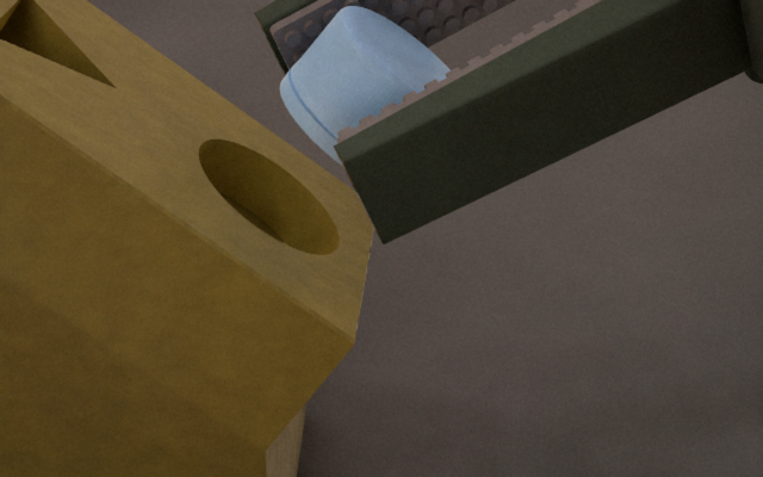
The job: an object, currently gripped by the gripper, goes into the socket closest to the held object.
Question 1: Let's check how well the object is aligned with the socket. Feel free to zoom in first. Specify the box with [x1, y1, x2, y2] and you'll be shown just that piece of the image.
[110, 70, 450, 410]
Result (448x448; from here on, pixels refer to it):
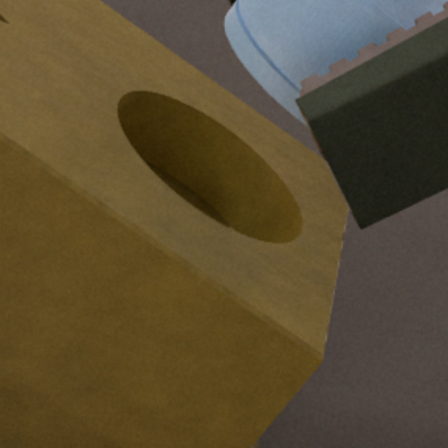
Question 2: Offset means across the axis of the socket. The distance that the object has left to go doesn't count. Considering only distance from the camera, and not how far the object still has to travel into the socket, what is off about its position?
It is too close to the camera
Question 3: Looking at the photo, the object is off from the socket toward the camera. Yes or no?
Yes
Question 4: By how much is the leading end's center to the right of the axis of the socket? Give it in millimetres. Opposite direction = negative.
+4.5
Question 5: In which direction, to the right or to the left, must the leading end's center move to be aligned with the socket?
Left
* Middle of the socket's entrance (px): [211, 165]
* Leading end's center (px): [313, 86]
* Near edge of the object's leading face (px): [291, 116]
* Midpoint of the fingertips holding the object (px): [293, 63]
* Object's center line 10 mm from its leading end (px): [357, 33]
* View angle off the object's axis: 72.0°
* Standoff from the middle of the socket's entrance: 19.6 mm
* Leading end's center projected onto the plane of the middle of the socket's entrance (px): [232, 189]
